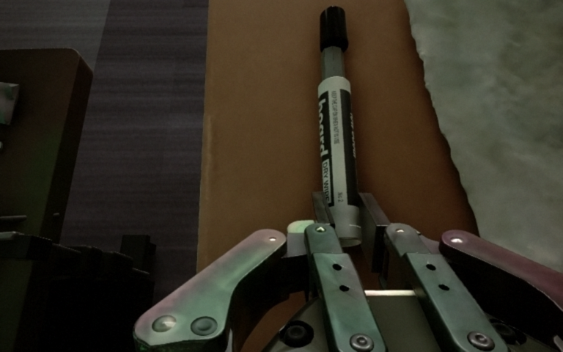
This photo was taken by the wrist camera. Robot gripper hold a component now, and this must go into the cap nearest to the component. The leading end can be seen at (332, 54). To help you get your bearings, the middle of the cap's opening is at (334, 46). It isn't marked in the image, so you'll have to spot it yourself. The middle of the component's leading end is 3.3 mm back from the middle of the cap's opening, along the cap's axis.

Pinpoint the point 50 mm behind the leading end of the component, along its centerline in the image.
(336, 124)
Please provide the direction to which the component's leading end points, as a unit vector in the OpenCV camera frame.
[0.01, -0.91, 0.40]
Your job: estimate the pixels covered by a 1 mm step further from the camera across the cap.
1.2
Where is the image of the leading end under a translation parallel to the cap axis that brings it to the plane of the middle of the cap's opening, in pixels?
(331, 49)
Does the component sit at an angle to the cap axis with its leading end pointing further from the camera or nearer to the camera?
Further
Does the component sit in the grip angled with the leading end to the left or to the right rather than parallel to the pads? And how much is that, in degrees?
Right, 1.0°
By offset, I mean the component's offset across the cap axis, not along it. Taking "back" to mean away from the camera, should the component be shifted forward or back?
forward
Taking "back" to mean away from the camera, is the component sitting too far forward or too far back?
too far back
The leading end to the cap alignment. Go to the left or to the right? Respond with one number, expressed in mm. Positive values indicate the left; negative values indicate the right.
-2
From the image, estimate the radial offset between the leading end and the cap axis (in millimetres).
3 mm
